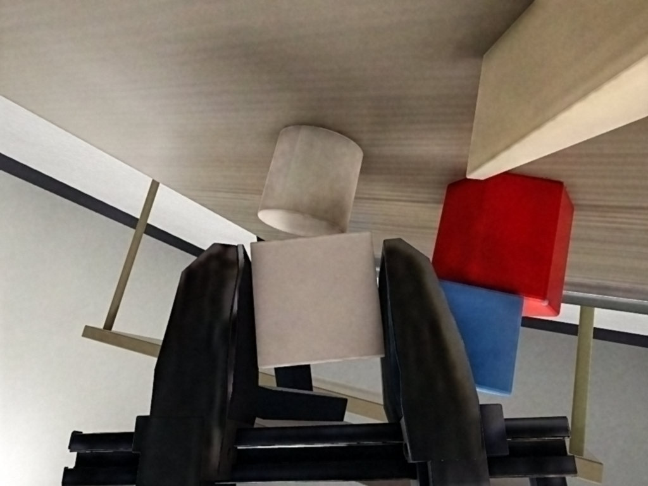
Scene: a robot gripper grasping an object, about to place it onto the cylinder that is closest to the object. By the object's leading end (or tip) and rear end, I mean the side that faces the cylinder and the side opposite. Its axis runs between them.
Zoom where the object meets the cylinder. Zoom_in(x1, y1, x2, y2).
zoom_in(200, 70, 510, 380)
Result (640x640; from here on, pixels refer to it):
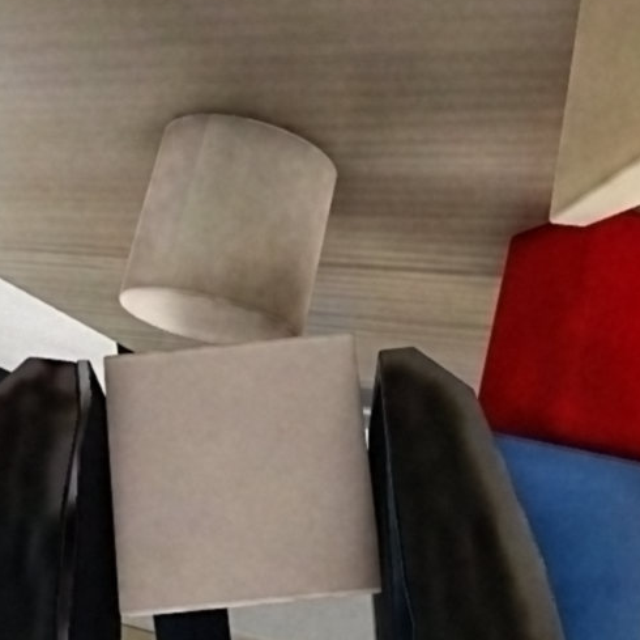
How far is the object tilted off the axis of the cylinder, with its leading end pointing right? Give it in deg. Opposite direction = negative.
-18.5
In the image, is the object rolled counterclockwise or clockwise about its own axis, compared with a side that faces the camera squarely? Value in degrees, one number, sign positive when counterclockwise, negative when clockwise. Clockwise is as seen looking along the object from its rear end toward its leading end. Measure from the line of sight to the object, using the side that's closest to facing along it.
1.5
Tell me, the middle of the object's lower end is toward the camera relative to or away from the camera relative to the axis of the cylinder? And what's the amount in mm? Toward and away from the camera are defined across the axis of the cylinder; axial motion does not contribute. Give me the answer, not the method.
Toward, 16.3 mm
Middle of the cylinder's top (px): [209, 323]
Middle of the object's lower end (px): [240, 393]
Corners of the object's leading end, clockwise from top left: [101, 355], [355, 330], [331, 419], [164, 435]
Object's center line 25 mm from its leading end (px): [256, 572]
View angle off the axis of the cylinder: 75.7°
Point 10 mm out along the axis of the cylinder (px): [194, 382]
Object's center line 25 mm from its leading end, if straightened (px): [198, 568]
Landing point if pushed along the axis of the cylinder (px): [260, 307]
